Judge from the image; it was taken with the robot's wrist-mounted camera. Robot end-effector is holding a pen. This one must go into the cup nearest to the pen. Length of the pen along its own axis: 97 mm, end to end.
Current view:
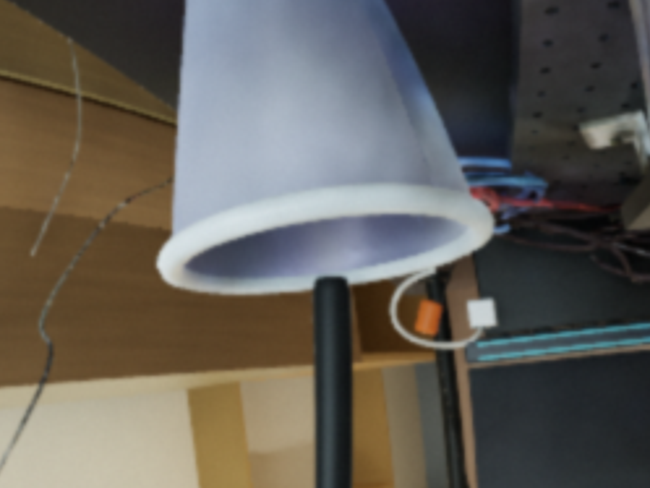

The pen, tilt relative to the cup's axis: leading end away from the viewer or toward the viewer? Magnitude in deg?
Toward, 2°
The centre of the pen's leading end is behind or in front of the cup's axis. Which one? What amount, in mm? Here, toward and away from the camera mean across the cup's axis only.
Unclear from this view: somewhere between 1.0 mm behind and 15.0 mm behind. A closer look or another angle would help.
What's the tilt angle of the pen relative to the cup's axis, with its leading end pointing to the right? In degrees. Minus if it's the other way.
6
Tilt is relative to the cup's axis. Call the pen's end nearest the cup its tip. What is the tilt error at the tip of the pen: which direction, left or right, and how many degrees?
Right, 6°
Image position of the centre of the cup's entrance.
x=328, y=261
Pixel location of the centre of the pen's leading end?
x=330, y=278
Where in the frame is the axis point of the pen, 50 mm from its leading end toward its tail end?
x=333, y=459
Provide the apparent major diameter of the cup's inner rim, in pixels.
301 px
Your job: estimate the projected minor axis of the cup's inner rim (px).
66 px
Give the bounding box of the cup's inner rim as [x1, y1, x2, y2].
[178, 216, 476, 292]
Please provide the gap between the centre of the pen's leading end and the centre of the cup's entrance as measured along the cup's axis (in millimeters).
3.2 mm
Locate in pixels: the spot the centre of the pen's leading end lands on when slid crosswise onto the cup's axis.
x=330, y=273
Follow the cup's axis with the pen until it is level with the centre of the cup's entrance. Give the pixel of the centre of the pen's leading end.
x=329, y=267
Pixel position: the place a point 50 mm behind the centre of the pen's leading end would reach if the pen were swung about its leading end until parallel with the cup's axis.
x=353, y=458
